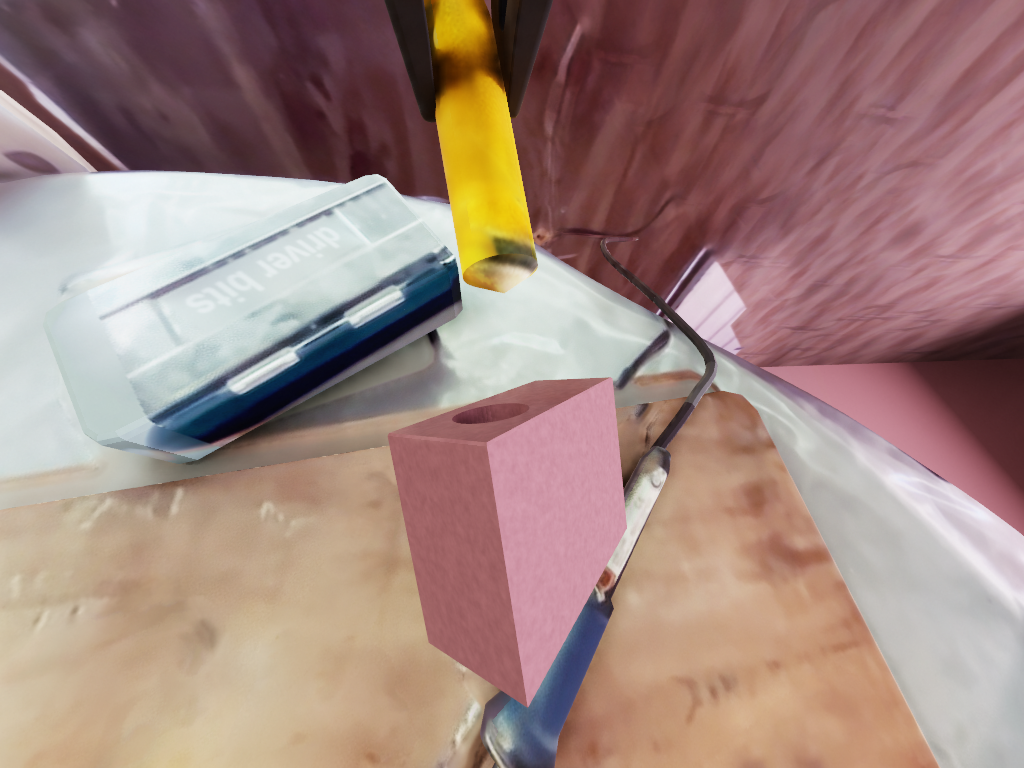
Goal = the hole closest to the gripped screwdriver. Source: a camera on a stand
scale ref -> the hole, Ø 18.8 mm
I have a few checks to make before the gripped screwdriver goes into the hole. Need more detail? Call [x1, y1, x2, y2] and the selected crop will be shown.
[260, 0, 840, 580]
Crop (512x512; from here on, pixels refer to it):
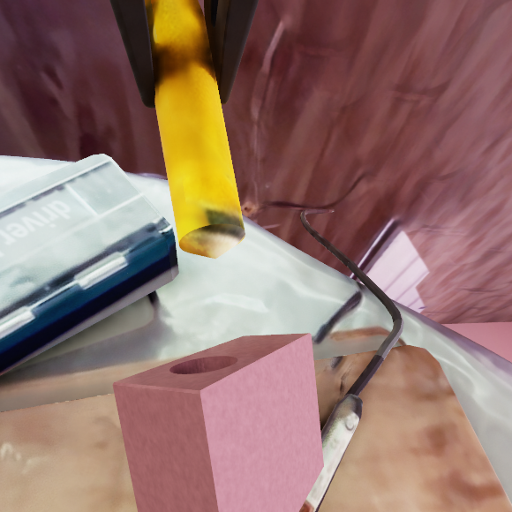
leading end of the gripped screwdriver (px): (215, 259)
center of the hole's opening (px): (203, 364)
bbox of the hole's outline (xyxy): [169, 355, 237, 374]
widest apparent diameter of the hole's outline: 69 px
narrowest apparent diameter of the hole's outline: 15 px
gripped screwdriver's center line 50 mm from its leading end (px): (184, 88)
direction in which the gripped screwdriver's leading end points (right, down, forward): [0.17, 0.98, -0.08]
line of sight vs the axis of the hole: 78°
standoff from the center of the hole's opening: 27.6 mm
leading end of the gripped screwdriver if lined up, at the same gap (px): (188, 262)
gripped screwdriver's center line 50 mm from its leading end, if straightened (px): (186, 49)
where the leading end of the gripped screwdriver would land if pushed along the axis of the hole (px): (229, 359)
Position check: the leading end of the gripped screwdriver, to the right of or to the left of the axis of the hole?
right
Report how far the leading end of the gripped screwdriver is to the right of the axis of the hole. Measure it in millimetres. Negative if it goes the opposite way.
7.2
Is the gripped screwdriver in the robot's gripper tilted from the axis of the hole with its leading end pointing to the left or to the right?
right
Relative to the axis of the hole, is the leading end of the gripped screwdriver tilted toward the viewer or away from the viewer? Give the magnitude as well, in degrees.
toward, 13°
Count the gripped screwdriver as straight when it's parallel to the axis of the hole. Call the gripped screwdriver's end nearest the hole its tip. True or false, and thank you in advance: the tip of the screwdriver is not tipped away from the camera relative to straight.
True
